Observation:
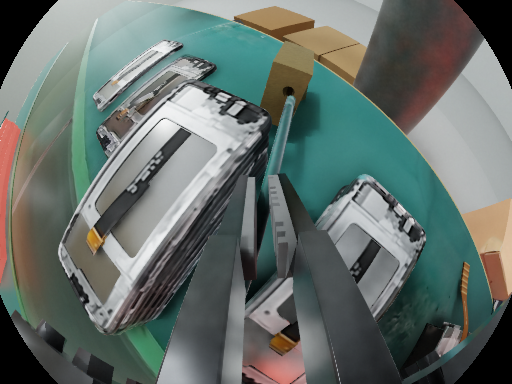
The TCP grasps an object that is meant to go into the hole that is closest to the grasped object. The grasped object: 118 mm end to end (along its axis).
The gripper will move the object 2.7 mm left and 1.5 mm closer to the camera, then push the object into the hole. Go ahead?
No. Swing the object's back end 6° closer to the camera, pivoting on its leading end. Then make that move, and push it straight in.
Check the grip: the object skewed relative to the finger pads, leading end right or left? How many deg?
right, 17°
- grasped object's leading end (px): (291, 98)
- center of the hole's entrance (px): (288, 92)
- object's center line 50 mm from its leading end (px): (275, 165)
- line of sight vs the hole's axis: 30°
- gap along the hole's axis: 4.3 mm
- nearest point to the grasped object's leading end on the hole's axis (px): (287, 95)
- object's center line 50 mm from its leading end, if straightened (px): (276, 158)
